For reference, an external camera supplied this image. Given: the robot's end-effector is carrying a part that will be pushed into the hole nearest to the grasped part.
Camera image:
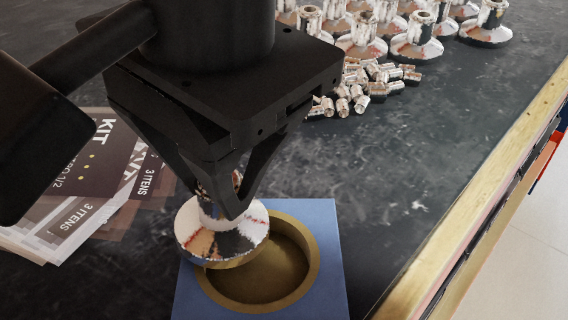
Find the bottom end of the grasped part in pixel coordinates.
[222, 230]
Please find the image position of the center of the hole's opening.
[257, 255]
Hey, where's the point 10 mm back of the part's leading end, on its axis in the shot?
[221, 219]
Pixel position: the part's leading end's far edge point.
[220, 196]
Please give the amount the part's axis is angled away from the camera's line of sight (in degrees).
40.0 degrees
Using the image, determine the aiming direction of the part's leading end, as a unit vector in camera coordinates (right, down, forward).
[-0.04, 0.75, 0.66]
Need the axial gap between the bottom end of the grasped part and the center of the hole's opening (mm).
3.1 mm
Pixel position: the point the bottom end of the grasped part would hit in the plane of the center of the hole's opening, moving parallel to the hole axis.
[223, 233]
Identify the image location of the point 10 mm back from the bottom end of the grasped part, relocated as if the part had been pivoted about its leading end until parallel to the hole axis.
[221, 219]
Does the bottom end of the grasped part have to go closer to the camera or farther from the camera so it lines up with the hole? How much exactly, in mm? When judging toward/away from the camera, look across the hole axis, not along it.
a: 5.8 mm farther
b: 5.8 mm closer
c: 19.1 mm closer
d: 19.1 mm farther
c
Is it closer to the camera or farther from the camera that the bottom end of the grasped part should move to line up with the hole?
Closer
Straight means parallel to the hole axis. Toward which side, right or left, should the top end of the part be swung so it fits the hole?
left
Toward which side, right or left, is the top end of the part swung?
right
